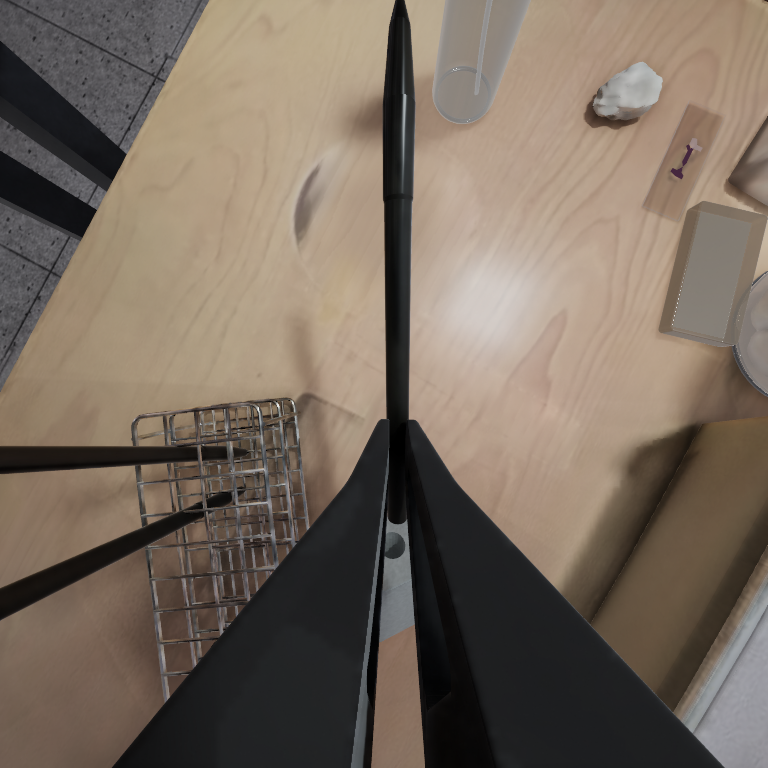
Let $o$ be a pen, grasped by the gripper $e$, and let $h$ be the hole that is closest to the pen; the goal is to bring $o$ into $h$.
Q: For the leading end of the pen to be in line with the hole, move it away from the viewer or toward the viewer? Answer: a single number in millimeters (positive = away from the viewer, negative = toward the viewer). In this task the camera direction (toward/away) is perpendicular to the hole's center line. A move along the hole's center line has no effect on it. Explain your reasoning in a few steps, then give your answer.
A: Leading end at x=397, y=517, hole at x=392, y=544
Gap along the axis ≈ 27.1 mm
Pushed straight in, it lands at x=396, y=556
Its miss has a component of 11.2 px toward the viewer
Scale that way ≈ 2.33 px/mm
Offset = 11.2 / 2.33 = 4.8 mm
Answer: 4.8
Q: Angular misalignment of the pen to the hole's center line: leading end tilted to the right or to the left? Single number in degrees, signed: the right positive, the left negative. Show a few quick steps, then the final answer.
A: Leading end at x=397, y=517
50 mm back along its center line: x=398, y=394
If it were straight, that would be at x=399, y=412
The difference has a component of 1.5 px to the left
At about 3.22 px/mm, that's 1.5 / 3.22 = 0.5 mm
Its rear end leans asin(0.5 / 50) = 1° that way, so its leading end points to the right
Answer: 1
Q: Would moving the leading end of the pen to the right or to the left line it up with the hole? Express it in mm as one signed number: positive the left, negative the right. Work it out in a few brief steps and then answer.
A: Leading end at x=397, y=517, hole at x=392, y=544
Gap along the axis ≈ 27.1 mm
Pushed straight in, it lands at x=396, y=556
Its miss has a component of 4.4 px to the right
Scale that way ≈ 2.27 px/mm
Offset = 4.4 / 2.27 = 1.9 mm
Answer: 1.9
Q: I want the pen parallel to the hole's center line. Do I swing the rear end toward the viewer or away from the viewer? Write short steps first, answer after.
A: If it were straight, the pen would be seen about 34° from end-on
It's seen about 47° from end-on
Its rear end leans 47 - 34 = 13° away from the viewer, so its leading end points toward the viewer
Answer: toward
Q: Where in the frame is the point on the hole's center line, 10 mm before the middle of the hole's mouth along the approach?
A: x=392, y=531
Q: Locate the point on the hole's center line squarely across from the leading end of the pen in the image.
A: x=392, y=506
